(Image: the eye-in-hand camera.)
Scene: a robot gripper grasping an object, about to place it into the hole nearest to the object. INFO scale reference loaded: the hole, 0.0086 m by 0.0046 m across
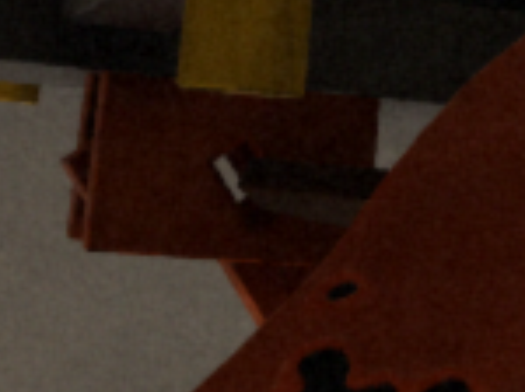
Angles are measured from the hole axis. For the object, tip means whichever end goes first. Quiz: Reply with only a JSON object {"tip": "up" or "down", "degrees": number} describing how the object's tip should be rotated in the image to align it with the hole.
{"tip": "down", "degrees": 4}

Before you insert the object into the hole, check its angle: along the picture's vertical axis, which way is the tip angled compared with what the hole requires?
Up

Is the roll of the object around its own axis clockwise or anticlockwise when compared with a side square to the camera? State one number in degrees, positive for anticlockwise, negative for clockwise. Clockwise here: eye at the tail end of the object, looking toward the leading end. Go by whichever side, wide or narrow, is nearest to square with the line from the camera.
-27

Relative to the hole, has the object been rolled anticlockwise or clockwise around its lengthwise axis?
Anticlockwise

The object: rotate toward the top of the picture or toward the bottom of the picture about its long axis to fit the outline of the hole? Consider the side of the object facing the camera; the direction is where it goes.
Up
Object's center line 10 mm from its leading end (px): (309, 191)

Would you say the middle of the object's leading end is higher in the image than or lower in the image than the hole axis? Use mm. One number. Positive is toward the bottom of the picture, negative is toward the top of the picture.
-0.2
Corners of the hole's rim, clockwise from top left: (213, 163), (247, 139), (288, 204), (253, 228)
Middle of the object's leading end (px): (256, 182)
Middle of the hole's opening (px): (250, 183)

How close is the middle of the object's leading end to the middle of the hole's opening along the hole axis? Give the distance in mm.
Hard to tell when looking along the axis: roughly 0 to 13 mm. A look from the side would settle it.

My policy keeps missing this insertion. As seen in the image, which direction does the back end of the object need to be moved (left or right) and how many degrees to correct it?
Left, 22 degrees
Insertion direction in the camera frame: [-0.27, 0.21, 0.94]
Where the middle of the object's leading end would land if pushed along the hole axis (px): (252, 182)
